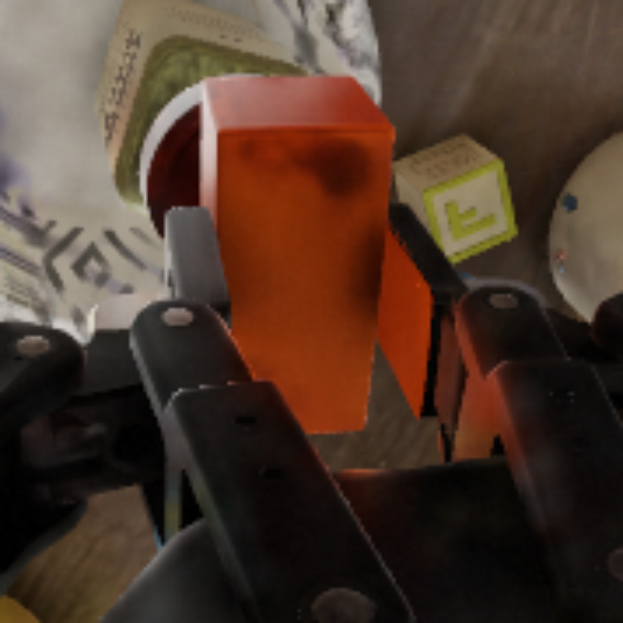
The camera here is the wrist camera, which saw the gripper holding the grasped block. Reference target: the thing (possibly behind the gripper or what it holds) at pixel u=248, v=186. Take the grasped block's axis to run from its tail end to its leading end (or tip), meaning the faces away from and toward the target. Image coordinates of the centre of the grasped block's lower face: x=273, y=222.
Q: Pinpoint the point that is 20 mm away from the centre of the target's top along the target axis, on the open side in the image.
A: x=269, y=221

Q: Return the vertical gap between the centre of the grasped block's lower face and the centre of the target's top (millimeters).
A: 20.7 mm

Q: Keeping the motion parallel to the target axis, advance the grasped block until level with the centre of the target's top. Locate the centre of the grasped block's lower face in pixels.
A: x=251, y=186

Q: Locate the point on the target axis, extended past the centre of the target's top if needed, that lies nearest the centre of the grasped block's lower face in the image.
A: x=270, y=222

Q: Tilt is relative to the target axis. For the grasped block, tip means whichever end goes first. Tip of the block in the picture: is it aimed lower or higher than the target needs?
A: higher

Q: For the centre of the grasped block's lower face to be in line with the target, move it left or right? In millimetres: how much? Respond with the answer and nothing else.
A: left, 0.7 mm

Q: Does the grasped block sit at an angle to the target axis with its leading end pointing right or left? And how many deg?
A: right, 5°

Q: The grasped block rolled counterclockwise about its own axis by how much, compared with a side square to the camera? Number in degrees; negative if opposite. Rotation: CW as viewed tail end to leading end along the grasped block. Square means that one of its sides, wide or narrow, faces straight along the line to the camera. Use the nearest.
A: -19
